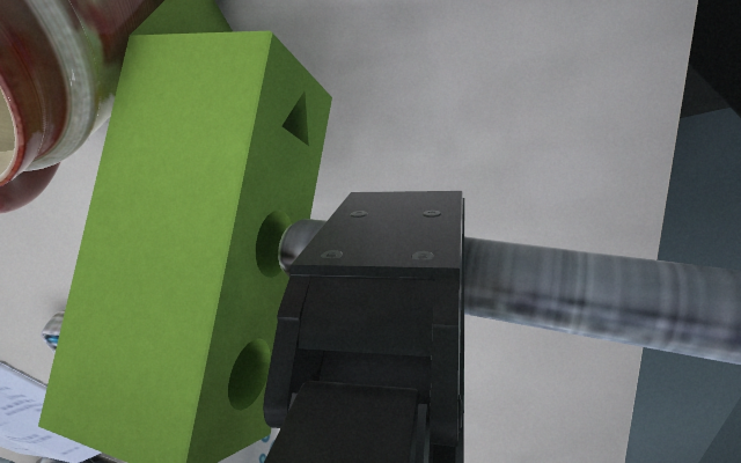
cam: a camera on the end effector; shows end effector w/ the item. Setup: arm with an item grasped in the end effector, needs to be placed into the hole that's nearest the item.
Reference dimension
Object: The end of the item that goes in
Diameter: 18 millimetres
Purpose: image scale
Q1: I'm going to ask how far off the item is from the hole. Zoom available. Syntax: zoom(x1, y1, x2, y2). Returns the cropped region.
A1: zoom(130, 20, 540, 430)
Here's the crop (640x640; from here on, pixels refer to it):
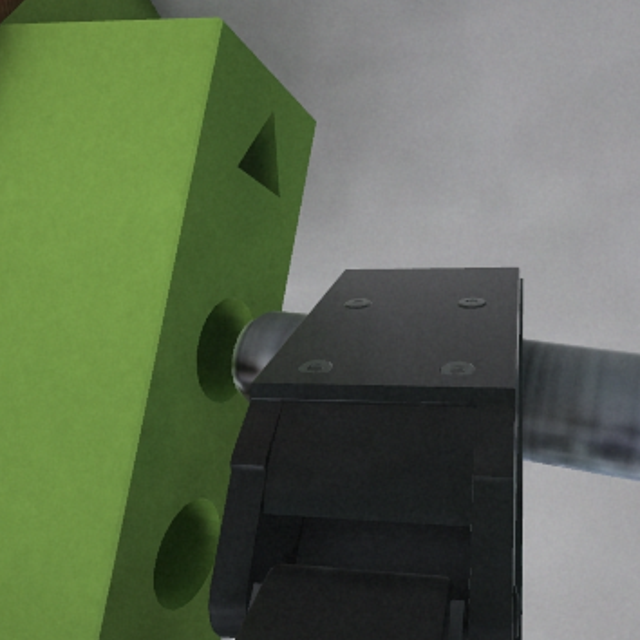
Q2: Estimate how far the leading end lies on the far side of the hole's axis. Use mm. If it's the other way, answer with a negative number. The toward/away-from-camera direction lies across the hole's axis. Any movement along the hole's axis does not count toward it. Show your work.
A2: Leading end at (253, 357), hole at (227, 350)
Gap along the axis ≈ 7.1 mm
Pushed straight in, it lands at (217, 352)
Its miss has a component of 9.4 px towards the camera
Scale that way ≈ 3.07 px/mm
Offset = 9.4 / 3.07 = 3.1 mm
=> -3.1
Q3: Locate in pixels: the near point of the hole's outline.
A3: (197, 345)
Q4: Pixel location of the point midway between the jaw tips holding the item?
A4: (437, 352)
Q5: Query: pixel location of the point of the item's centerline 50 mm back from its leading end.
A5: (552, 403)
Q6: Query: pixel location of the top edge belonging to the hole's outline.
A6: (236, 297)
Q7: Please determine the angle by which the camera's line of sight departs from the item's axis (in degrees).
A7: 60°
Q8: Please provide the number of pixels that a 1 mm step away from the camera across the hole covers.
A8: 3.0
